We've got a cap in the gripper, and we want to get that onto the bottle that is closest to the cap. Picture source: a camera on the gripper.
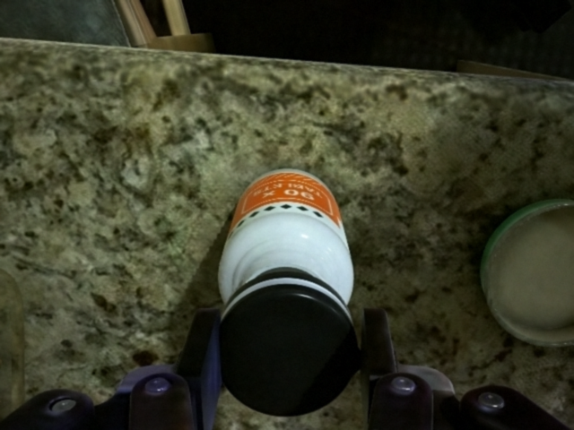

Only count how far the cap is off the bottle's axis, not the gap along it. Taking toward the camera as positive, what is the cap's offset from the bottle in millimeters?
2.4 mm

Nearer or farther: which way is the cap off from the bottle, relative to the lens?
Nearer
